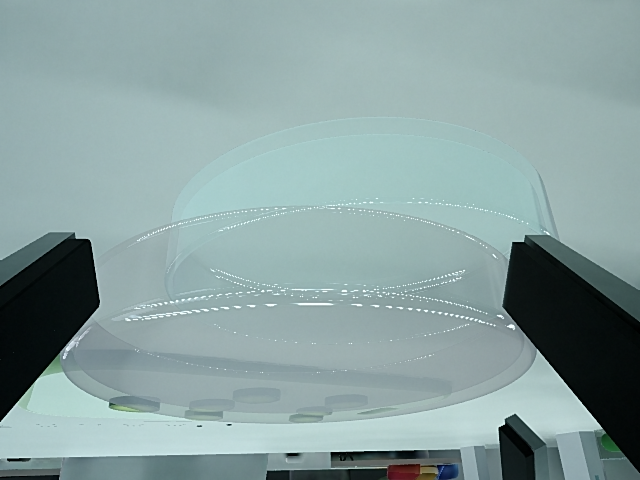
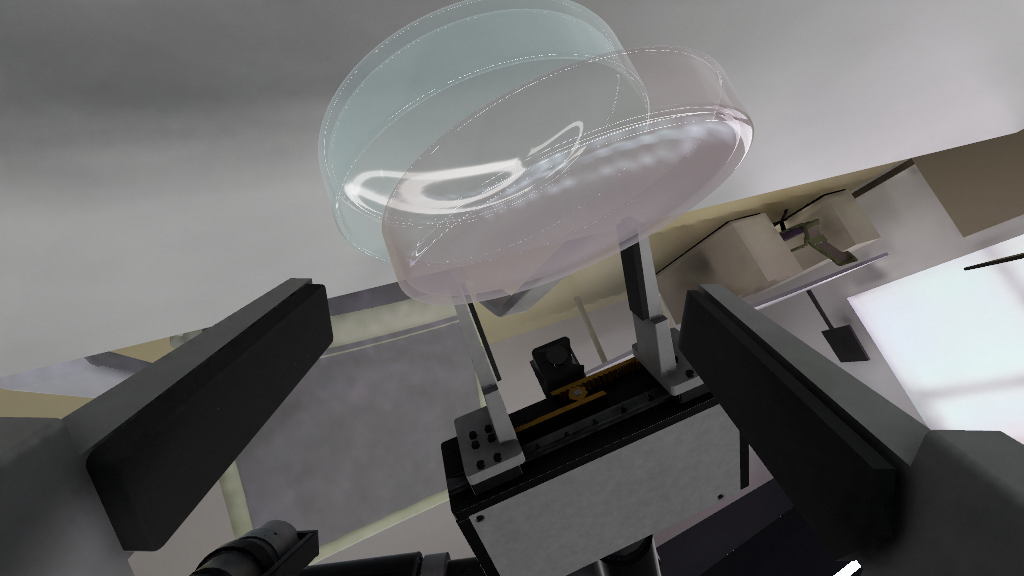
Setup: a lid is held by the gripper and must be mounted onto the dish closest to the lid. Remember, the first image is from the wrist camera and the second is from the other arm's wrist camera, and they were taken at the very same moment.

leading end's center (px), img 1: (302, 319)
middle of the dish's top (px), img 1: (360, 297)
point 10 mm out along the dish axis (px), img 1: (362, 335)
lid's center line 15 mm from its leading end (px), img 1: (303, 378)
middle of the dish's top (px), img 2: (500, 190)
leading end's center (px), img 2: (552, 188)
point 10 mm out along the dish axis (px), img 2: (512, 217)
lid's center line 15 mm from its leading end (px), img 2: (571, 231)
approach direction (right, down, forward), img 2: [-0.35, -0.89, 0.27]
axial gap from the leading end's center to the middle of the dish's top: 5.4 mm
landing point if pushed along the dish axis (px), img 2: (545, 174)
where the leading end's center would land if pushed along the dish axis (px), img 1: (302, 299)
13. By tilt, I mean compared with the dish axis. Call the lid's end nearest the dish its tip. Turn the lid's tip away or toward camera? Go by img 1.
toward
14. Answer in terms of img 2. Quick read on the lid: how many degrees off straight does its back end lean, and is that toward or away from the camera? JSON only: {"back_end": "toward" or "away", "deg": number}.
{"back_end": "away", "deg": 3}
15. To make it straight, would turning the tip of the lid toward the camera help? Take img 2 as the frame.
No
